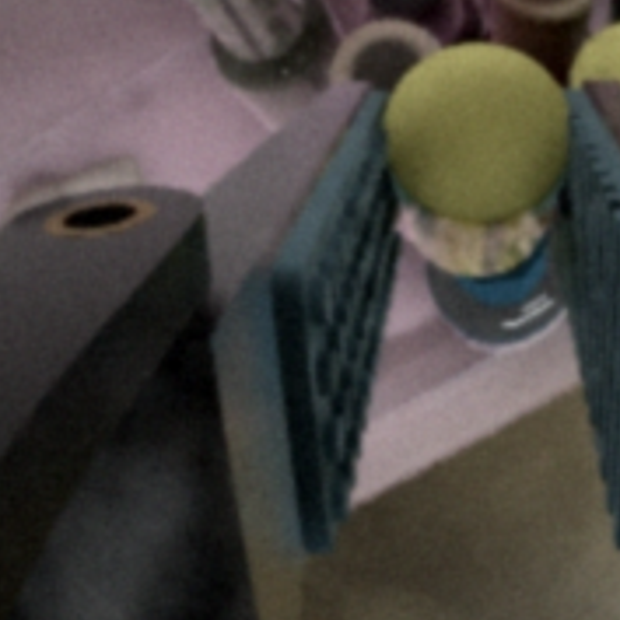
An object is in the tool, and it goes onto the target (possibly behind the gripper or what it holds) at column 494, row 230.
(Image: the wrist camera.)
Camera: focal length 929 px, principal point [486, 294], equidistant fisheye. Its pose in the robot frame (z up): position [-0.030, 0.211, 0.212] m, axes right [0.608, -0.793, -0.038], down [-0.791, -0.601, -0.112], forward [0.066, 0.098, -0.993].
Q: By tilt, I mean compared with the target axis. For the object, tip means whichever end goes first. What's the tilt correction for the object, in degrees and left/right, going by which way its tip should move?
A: 3° right

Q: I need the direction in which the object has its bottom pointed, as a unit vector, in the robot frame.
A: [-0.05, 0.03, -1.00]

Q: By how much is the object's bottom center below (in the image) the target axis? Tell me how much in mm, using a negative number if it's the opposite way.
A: -3

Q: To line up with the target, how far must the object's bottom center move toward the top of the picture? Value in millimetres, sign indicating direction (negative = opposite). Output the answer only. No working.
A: -3

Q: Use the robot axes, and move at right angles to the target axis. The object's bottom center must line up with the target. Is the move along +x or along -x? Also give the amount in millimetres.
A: 1 mm -x

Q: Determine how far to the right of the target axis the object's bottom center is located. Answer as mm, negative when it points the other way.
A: -2

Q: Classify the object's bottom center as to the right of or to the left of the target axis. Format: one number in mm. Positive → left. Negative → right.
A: 2

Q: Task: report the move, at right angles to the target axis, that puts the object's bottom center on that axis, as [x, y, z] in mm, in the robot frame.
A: [-1.2, -4.0, 0.0]

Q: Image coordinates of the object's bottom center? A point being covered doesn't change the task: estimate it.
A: [476, 204]

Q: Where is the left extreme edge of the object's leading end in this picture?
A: [403, 204]

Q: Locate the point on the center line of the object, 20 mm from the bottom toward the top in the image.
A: [477, 167]

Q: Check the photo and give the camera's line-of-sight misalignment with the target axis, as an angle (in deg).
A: 11

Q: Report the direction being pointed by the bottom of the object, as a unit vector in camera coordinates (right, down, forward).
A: [-0.02, 0.14, 0.99]

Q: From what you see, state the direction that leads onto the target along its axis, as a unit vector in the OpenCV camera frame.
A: [0.04, 0.11, 0.99]

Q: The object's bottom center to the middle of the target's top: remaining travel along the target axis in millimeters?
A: Can't tell exactly from nearly end-on: about 0 to 6 mm. A look from the side would help.

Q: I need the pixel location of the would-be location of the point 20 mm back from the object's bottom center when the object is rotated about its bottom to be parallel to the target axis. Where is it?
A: [468, 170]

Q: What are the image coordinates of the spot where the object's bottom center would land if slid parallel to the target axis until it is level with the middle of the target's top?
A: [477, 207]
